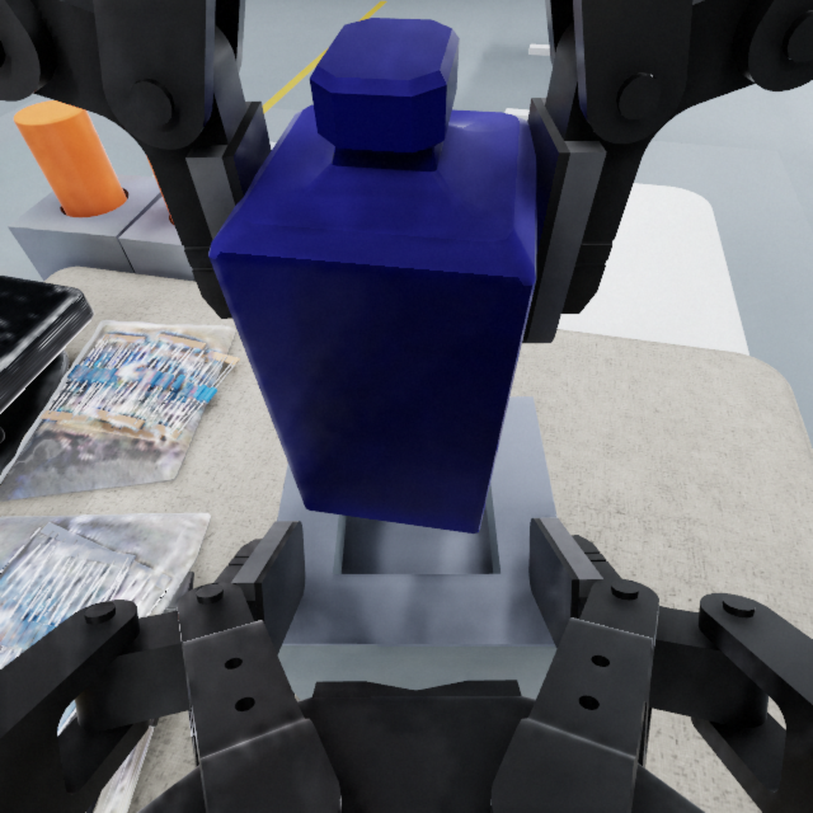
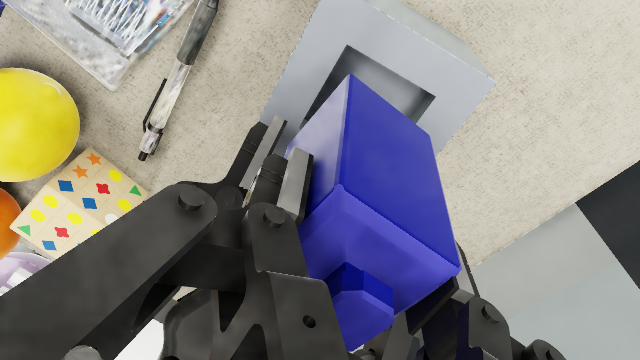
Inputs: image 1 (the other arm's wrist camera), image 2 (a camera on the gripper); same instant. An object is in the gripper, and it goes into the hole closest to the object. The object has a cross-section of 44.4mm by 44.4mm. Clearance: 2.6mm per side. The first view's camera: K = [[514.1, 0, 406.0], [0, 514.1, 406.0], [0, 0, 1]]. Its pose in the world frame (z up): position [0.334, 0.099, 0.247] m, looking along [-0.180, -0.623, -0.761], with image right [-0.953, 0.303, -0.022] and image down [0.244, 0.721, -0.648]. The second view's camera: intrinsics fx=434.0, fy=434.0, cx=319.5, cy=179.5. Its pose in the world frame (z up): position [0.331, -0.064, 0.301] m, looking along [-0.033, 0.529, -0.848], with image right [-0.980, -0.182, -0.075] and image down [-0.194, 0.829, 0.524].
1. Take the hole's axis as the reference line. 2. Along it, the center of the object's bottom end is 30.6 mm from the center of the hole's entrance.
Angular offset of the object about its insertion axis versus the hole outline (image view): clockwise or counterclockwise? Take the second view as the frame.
clockwise

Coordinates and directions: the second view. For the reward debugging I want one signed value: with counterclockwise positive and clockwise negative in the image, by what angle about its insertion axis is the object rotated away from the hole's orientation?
-9°

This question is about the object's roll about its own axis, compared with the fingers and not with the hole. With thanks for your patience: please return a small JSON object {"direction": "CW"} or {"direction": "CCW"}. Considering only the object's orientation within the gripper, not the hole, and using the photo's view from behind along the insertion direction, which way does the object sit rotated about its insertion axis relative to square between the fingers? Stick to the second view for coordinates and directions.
{"direction": "CW"}

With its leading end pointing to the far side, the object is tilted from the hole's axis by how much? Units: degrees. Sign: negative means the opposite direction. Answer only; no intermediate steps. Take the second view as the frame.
-3

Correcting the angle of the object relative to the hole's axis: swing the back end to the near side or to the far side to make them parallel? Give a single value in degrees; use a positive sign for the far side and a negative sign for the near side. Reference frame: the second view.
-3

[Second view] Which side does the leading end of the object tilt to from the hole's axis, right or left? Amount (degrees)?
1° right

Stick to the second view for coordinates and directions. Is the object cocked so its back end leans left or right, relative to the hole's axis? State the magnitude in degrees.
1° left

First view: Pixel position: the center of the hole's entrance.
(416, 500)

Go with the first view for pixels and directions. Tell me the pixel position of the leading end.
(404, 449)

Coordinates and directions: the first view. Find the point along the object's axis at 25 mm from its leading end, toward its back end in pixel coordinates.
(402, 391)

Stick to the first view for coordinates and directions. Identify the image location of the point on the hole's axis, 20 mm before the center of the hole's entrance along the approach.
(415, 465)

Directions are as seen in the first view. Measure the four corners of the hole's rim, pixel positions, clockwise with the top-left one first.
(346, 439), (486, 438), (501, 575), (331, 574)

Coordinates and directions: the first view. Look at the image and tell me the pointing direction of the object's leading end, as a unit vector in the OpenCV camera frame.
[0.02, 0.61, 0.79]

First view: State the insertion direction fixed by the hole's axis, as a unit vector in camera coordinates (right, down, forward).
[0.02, 0.65, 0.76]

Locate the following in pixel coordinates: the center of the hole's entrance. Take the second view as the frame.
(364, 113)

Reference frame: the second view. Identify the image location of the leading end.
(357, 141)

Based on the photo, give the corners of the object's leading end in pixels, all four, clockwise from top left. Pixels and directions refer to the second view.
(350, 71), (431, 135), (363, 199), (286, 146)

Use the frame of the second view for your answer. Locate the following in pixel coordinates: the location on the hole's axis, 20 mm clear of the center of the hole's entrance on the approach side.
(365, 130)

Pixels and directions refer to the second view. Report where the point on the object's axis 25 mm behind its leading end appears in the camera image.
(355, 173)

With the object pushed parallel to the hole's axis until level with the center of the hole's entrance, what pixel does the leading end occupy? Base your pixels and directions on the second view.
(357, 113)

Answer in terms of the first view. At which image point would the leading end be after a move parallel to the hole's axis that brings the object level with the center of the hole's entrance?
(406, 505)
